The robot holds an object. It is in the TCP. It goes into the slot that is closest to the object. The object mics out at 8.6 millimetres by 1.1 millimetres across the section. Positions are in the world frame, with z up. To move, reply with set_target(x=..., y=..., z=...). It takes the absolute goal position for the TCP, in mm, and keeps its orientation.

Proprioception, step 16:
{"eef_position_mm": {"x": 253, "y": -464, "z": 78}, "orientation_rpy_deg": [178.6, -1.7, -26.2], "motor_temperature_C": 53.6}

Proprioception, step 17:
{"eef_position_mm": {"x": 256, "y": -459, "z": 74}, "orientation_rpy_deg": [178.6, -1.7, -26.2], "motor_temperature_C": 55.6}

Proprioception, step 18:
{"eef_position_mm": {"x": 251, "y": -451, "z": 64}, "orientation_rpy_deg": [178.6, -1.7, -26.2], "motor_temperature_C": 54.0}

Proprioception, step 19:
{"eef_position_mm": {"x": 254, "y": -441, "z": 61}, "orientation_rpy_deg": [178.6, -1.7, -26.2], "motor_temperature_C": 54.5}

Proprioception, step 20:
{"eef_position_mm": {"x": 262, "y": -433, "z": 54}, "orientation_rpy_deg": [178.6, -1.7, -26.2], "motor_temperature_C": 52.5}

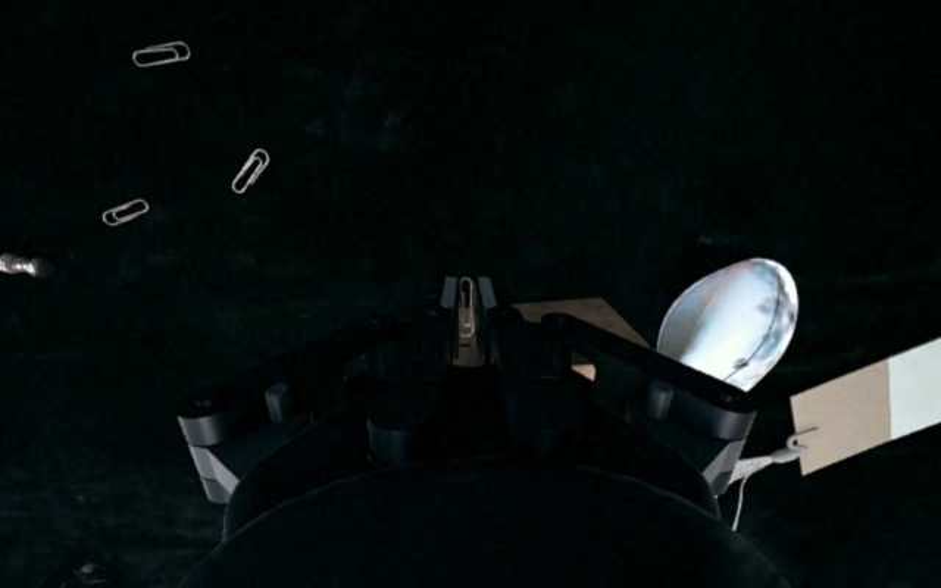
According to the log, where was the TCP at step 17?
{"x": 256, "y": -459, "z": 74}

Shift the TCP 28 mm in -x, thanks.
set_target(x=234, y=-433, z=54)
